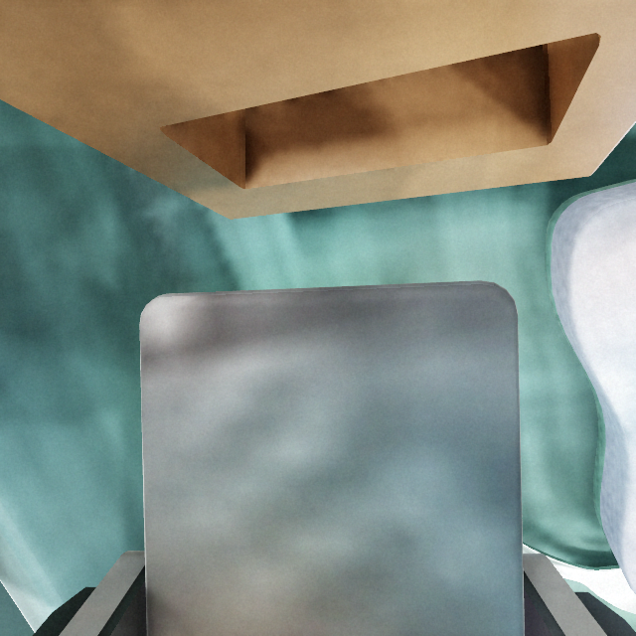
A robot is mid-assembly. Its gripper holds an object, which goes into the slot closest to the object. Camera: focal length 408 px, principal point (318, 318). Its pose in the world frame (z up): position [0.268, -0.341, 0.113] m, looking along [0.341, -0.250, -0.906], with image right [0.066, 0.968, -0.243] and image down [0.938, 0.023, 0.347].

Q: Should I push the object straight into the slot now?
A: Not yet. Swing the object's rear end 3° towards the camera, pivoting on its leading end. Turn it 2° counterclockwise, as seen from its rear end. Shift the object 6.3 mm right and 4.5 mm towards the camera. Then slide it straight in.

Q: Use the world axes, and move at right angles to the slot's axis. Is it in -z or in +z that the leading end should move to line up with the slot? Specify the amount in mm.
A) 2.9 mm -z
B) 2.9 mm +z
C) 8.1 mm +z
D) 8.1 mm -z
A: B

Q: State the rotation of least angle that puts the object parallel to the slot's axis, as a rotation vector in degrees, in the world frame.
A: [0, -3, 0]

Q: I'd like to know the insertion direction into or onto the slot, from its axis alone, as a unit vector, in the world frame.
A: [-0.92, -0.05, -0.39]

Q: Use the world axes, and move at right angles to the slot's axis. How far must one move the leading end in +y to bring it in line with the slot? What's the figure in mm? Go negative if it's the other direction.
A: 7.0

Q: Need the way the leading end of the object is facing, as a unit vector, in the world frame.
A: [-0.94, -0.04, -0.35]
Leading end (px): (324, 292)
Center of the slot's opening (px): (363, 136)
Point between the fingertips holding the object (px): (330, 615)
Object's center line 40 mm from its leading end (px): (329, 546)
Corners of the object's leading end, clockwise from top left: (141, 293), (510, 277), (487, 290), (220, 300)
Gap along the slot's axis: 22.5 mm
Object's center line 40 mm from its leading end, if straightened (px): (328, 552)
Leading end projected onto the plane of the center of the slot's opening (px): (322, 152)
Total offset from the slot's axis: 7.7 mm
